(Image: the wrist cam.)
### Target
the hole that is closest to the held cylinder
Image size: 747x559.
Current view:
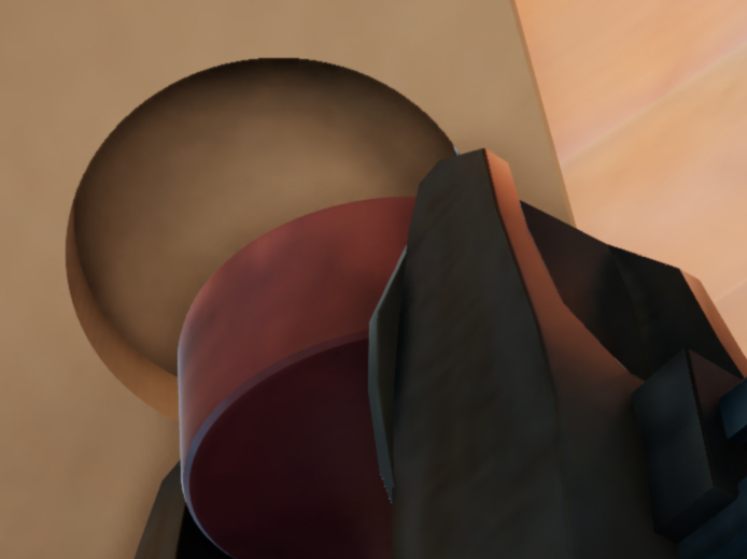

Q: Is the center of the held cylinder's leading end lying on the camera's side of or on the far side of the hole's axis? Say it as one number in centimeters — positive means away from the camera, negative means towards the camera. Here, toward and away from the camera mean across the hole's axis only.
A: 0.8
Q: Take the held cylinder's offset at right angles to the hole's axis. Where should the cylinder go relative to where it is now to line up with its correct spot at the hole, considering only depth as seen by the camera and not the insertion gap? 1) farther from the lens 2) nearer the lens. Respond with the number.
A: 2
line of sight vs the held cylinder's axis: 49 degrees
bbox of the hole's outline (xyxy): [65, 58, 485, 441]
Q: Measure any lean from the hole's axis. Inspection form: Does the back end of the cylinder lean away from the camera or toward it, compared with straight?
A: The back end leans 21° away from the camera.
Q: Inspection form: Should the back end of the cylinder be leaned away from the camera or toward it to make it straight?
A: The back end should be leaned 21° toward the camera.
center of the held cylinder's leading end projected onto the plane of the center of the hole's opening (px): (374, 310)
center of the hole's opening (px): (282, 263)
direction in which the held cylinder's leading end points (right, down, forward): [-0.17, -0.74, 0.66]
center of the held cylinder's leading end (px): (384, 343)
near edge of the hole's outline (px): (232, 62)
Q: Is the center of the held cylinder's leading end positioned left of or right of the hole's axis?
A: right
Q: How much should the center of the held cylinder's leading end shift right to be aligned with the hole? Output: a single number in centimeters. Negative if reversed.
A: -0.8
